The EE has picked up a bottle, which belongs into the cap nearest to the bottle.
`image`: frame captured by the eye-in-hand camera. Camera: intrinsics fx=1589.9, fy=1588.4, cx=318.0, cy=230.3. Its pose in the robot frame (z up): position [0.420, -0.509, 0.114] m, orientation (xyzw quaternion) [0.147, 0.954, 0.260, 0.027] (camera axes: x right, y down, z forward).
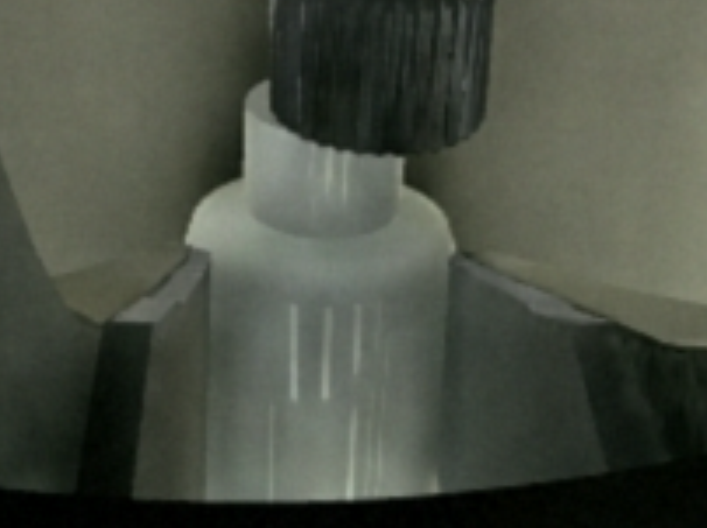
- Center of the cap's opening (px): (376, 112)
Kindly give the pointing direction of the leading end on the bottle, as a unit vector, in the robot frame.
[-0.33, -0.94, -0.04]
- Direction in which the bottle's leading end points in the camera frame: [0.04, -0.88, -0.47]
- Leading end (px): (326, 103)
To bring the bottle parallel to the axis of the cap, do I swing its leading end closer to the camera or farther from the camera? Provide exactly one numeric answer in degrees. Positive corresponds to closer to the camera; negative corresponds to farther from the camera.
2
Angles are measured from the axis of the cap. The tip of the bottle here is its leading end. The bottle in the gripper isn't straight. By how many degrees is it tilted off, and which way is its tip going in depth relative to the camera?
2°, tip away from the camera
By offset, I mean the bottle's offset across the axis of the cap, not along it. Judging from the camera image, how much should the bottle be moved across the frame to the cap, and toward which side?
3.7 mm toward the right
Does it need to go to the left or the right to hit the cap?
right
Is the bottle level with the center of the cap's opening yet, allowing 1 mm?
Yes
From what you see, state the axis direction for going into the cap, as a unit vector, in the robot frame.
[-0.33, -0.94, 0.00]
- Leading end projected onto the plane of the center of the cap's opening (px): (326, 99)
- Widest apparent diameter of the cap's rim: 177 px
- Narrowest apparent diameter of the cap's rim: 76 px
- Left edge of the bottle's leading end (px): (245, 99)
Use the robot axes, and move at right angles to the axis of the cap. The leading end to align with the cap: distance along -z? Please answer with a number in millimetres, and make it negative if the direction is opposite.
-2.0
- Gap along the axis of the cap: 0.3 mm
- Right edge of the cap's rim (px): (465, 117)
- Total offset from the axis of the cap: 4.1 mm
